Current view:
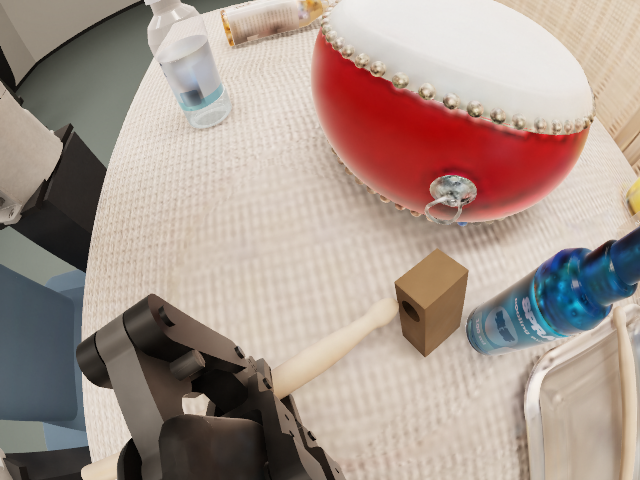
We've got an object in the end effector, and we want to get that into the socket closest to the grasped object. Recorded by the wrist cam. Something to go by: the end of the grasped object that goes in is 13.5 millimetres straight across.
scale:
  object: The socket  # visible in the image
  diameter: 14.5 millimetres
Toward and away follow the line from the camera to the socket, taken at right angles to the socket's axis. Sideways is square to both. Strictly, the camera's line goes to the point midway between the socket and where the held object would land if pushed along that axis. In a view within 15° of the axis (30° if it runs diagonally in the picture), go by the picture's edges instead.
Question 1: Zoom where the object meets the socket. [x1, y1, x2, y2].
[320, 240, 450, 370]
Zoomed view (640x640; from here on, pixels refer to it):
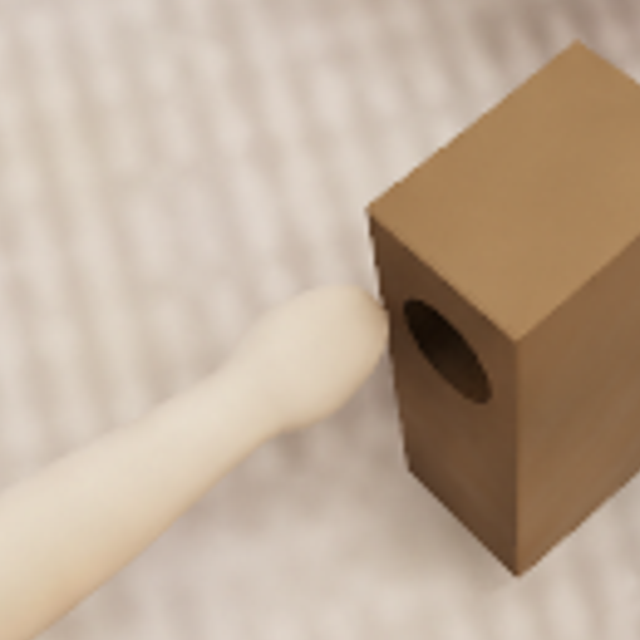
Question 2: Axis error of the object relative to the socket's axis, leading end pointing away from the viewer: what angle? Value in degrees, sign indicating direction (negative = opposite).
1
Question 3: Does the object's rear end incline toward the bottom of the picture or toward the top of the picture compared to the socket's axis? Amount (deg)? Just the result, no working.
0°
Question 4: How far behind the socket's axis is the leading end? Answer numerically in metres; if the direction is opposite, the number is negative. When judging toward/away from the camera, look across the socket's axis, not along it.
0.0016
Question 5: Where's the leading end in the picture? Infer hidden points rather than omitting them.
(375, 304)
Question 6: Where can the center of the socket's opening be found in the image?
(446, 351)
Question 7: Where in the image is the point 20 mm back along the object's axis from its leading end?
(233, 411)
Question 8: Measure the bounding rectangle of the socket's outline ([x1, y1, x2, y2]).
[403, 298, 490, 403]
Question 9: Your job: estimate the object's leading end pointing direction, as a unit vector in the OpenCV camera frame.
[0.82, -0.53, 0.22]
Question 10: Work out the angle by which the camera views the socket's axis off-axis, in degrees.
72
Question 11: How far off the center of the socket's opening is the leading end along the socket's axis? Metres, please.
0.0025 m
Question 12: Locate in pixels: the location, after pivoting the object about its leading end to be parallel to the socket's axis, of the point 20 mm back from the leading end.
(233, 412)
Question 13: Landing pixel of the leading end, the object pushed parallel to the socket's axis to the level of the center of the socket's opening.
(393, 290)
